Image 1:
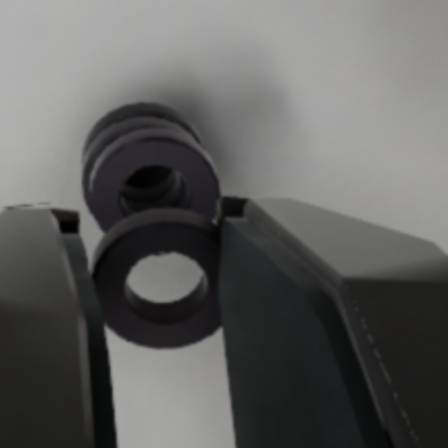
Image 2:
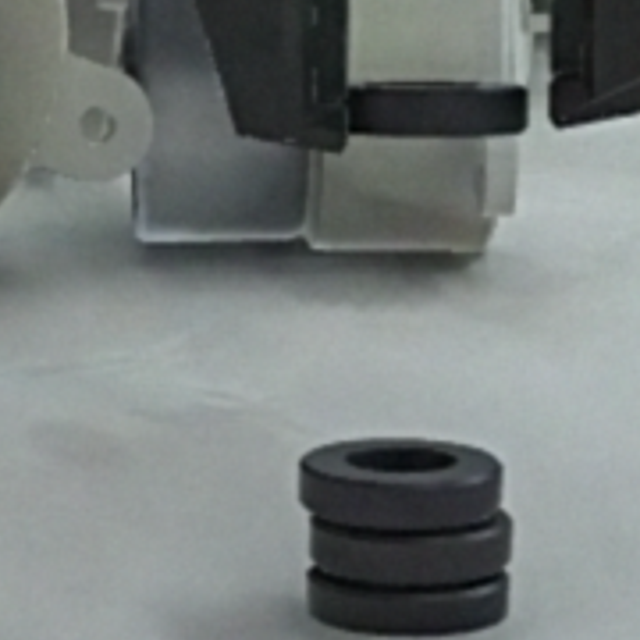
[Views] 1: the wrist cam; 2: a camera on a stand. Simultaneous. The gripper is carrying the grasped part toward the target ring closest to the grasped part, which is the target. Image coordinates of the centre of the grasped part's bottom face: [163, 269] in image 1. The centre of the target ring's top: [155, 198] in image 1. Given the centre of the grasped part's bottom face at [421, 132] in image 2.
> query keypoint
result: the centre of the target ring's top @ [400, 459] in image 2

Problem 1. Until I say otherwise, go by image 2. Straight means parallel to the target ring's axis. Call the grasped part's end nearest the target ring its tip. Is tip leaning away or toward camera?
toward
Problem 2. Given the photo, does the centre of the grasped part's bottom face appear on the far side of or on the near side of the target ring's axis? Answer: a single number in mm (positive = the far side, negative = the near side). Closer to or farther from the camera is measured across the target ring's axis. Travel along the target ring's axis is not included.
-2
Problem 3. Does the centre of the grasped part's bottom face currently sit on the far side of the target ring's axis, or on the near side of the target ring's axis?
Near side
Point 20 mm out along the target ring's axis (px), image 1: [180, 339]
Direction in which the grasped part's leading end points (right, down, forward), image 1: [0.01, -0.37, 0.93]
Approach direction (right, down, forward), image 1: [0.01, -0.29, 0.96]
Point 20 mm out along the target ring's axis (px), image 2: [407, 24]
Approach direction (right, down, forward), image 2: [-0.01, 0.97, 0.23]
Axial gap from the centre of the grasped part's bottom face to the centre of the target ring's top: 15 mm
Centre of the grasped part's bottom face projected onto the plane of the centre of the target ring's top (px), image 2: [416, 471]
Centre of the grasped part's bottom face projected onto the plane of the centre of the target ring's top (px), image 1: [146, 168]
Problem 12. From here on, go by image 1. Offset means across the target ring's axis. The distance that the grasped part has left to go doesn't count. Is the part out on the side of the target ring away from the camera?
No
